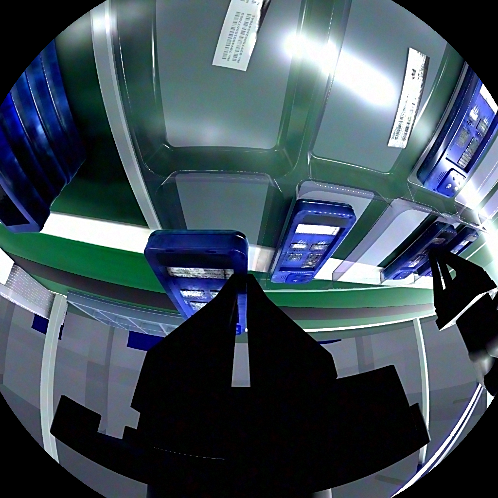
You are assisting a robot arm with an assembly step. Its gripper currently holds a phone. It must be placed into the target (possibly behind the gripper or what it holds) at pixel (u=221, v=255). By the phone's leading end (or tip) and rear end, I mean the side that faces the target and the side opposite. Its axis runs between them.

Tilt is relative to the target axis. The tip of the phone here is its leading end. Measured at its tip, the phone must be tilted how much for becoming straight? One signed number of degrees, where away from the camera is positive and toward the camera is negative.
-8.0°

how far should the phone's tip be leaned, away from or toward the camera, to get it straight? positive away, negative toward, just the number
-8.0°

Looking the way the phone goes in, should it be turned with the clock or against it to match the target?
With it

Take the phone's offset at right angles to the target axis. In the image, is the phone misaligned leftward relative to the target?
Yes

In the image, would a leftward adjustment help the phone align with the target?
No

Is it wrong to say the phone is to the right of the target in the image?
Yes

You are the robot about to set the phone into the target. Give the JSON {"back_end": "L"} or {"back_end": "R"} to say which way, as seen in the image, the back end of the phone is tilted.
{"back_end": "L"}

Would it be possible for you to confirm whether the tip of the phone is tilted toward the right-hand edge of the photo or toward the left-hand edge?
It is tilted toward the right-hand edge.

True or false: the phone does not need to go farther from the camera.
False

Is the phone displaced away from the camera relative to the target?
No

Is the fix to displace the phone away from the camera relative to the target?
Yes
